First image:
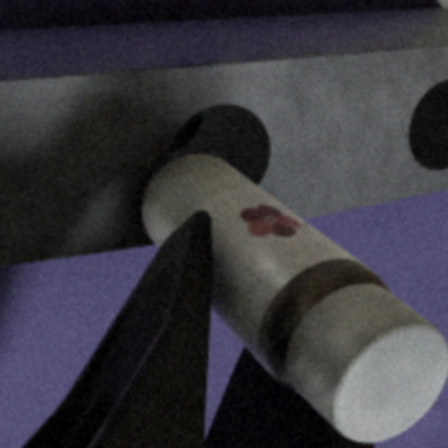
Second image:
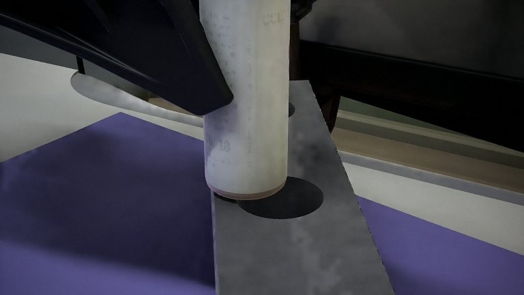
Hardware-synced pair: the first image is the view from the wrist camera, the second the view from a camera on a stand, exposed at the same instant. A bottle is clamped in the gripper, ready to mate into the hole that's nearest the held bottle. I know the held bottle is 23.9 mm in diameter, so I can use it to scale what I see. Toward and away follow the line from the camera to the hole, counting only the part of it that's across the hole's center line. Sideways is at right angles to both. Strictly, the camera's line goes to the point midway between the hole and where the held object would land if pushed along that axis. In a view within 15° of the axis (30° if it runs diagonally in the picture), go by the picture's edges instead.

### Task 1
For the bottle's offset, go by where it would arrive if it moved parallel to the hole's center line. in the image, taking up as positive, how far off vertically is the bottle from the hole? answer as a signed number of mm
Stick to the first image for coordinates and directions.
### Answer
-12 mm

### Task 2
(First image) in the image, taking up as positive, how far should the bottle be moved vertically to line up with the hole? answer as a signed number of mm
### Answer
+12 mm

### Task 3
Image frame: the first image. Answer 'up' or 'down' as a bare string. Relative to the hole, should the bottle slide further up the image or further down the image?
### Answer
up
